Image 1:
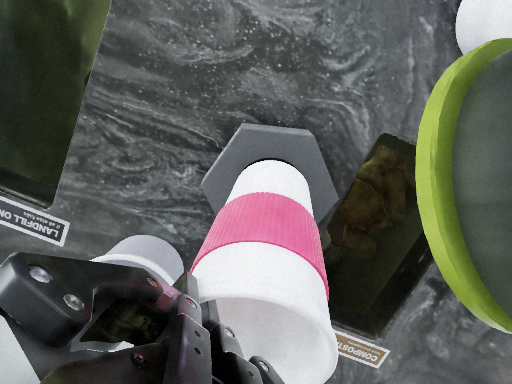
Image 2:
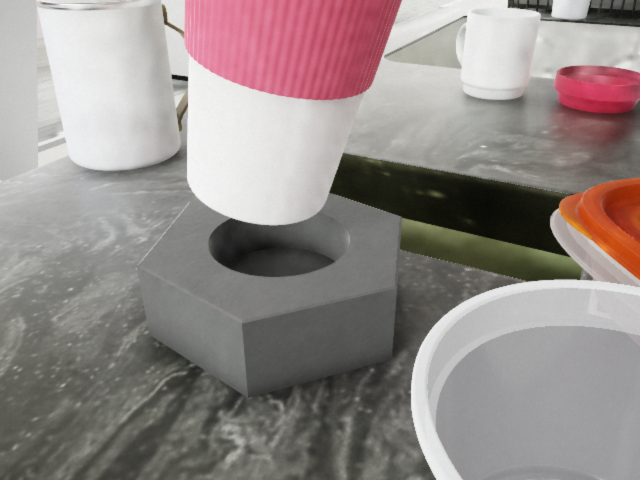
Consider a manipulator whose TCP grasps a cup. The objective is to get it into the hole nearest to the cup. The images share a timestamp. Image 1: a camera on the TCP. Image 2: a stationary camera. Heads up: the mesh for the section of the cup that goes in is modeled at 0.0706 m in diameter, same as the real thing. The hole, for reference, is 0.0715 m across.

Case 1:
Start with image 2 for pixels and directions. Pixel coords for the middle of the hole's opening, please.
(279, 238)
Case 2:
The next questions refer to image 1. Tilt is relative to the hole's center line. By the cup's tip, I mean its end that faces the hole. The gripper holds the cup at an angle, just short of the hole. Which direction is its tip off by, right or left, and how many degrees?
Right, 8.2 degrees
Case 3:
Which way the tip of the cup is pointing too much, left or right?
It points too much to the right.
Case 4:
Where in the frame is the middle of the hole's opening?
(270, 192)
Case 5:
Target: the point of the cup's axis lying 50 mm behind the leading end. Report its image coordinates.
(266, 225)
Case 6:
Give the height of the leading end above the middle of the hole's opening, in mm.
29.1 mm
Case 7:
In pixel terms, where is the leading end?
(271, 192)
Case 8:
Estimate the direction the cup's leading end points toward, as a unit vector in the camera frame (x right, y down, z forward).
[0.11, -0.52, 0.85]
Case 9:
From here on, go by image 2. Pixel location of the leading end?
(257, 185)
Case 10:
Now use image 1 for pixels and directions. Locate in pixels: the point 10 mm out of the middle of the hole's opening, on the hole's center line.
(270, 195)
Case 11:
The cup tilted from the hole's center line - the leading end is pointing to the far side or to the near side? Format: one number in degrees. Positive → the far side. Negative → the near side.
-12.0
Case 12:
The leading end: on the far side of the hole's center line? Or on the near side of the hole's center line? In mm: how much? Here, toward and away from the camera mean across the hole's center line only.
near side, 9.2 mm
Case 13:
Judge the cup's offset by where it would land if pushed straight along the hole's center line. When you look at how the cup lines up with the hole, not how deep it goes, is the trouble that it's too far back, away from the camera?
No
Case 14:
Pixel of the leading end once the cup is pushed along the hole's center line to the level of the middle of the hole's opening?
(270, 183)
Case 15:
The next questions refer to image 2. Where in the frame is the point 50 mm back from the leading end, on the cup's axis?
(275, 88)
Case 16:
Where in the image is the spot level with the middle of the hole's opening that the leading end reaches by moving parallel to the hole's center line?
(261, 238)
